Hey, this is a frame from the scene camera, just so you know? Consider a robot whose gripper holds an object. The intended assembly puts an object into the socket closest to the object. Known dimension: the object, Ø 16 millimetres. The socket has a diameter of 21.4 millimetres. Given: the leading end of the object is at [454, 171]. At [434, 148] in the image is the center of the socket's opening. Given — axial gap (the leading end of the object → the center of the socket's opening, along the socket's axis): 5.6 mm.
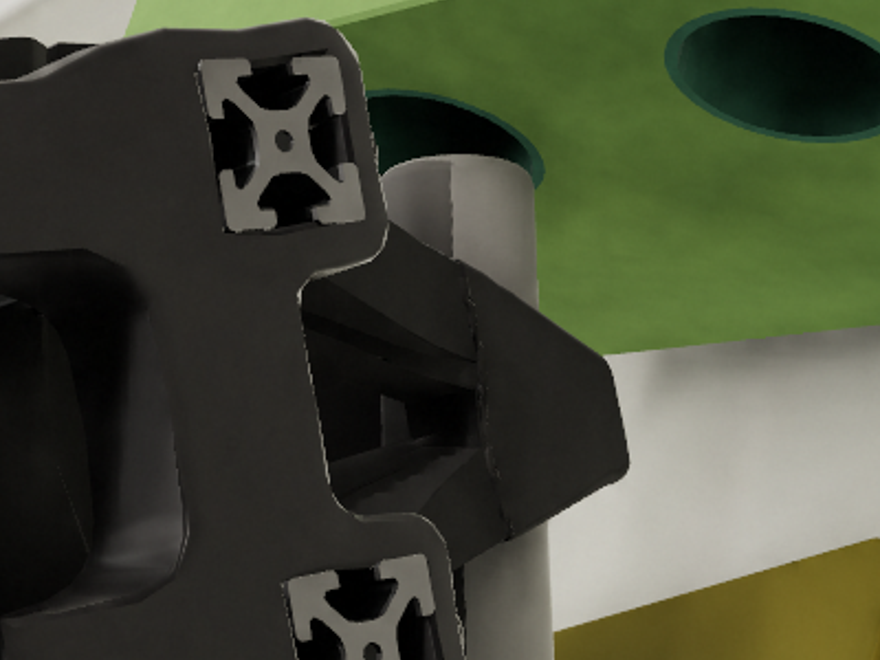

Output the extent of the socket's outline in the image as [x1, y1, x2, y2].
[337, 95, 533, 197]
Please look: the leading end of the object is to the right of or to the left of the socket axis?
right
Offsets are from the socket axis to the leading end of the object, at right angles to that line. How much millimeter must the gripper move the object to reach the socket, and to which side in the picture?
2.6 mm to the left
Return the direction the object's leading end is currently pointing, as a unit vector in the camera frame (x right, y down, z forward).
[-0.02, -0.96, 0.28]
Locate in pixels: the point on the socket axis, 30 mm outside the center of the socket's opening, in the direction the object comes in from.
[361, 405]
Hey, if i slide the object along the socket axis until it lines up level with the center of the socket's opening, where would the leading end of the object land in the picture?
[467, 123]
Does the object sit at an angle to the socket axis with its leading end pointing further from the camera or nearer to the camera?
nearer
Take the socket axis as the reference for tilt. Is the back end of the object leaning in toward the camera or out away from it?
away
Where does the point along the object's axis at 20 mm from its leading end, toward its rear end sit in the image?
[460, 363]
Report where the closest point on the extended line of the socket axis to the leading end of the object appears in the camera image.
[421, 194]
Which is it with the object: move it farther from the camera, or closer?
Move it farther from the camera, 7.5 mm.
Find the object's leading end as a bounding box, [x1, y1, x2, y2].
[376, 149, 532, 191]
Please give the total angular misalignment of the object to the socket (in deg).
19.2
